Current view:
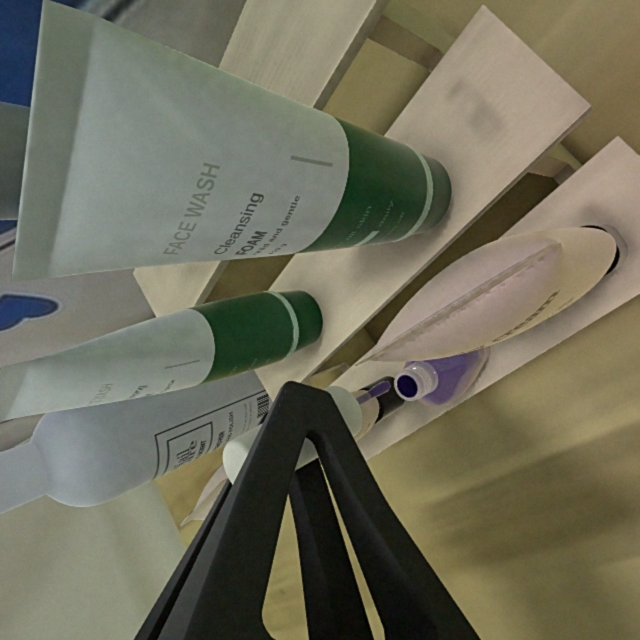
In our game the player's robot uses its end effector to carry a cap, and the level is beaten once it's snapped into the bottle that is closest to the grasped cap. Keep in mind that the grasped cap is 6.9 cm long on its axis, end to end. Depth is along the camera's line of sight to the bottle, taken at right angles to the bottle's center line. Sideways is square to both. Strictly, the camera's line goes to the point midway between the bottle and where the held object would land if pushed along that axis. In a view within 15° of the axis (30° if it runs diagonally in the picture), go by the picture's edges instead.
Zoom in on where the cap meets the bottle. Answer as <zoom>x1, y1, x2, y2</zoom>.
<zoom>330, 330, 430, 430</zoom>
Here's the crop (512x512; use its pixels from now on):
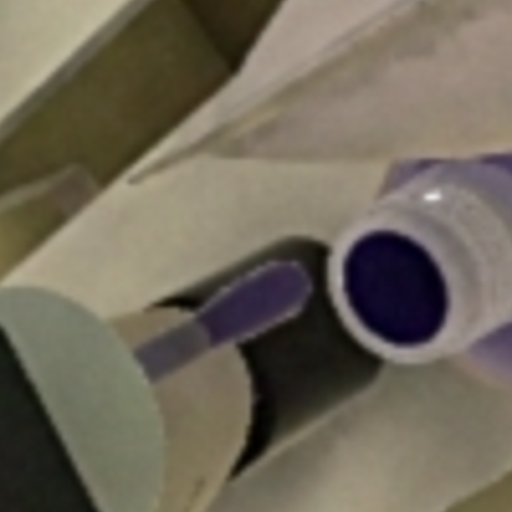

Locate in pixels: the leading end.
(293, 281)

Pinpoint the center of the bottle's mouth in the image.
(393, 289)

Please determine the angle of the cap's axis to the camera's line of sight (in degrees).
38 deg

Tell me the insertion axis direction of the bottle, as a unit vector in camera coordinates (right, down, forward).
[0.65, -0.19, 0.73]

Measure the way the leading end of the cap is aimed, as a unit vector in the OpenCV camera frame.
[0.65, -0.19, 0.73]

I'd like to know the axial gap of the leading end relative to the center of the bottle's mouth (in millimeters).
14 mm

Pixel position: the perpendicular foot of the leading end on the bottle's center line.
(296, 346)

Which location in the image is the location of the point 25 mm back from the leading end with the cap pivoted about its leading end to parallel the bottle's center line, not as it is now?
(78, 399)

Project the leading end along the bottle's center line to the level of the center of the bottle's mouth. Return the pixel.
(391, 227)

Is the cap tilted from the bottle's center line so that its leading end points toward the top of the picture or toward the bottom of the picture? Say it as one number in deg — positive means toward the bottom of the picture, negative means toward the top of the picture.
0

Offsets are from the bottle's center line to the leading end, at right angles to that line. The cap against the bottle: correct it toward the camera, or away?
away

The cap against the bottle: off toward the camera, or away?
toward the camera

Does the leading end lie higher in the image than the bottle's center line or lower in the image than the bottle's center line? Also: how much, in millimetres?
Higher, 4 mm
